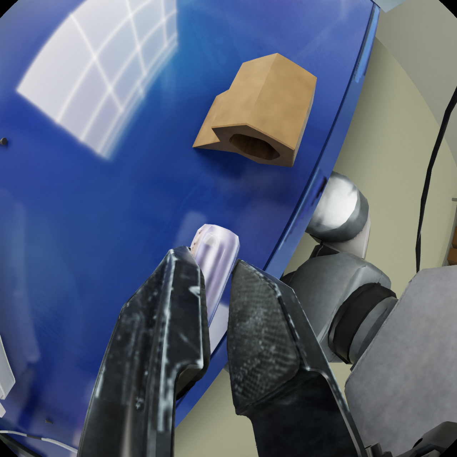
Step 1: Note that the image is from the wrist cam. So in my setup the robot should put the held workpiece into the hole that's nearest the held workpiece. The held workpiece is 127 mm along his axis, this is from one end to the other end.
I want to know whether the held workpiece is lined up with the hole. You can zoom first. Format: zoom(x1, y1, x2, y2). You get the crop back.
zoom(160, 80, 360, 280)
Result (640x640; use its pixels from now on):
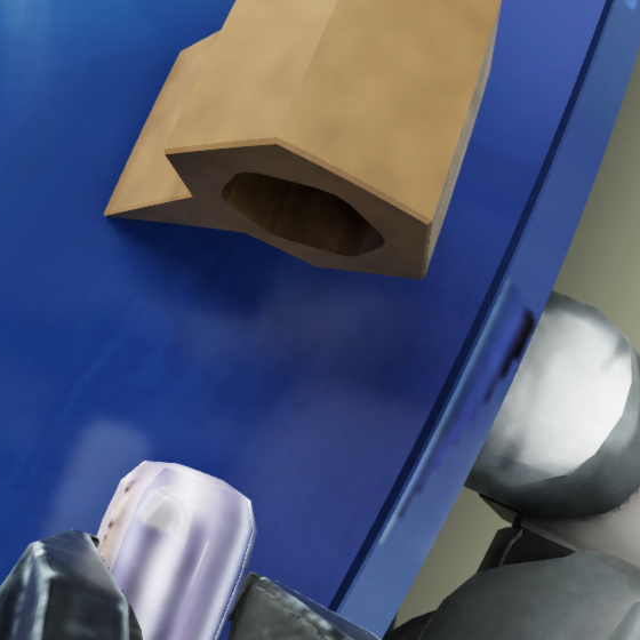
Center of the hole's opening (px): (300, 216)
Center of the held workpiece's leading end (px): (200, 472)
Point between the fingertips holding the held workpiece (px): (163, 564)
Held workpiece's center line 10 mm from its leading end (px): (170, 553)
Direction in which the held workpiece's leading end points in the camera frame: [0.35, -0.94, 0.03]
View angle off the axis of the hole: 70 degrees
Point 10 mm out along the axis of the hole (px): (272, 288)
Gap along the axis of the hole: 33.7 mm
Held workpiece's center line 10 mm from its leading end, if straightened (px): (169, 552)
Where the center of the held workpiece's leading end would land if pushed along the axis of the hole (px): (302, 209)

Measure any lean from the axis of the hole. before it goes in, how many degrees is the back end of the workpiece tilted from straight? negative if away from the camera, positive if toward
+4°

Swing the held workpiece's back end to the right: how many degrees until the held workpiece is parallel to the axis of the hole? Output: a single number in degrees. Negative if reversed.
0

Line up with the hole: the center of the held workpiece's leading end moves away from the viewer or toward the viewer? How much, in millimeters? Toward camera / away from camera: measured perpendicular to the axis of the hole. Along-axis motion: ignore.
Away, 2.6 mm
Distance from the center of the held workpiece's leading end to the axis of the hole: 2.6 mm
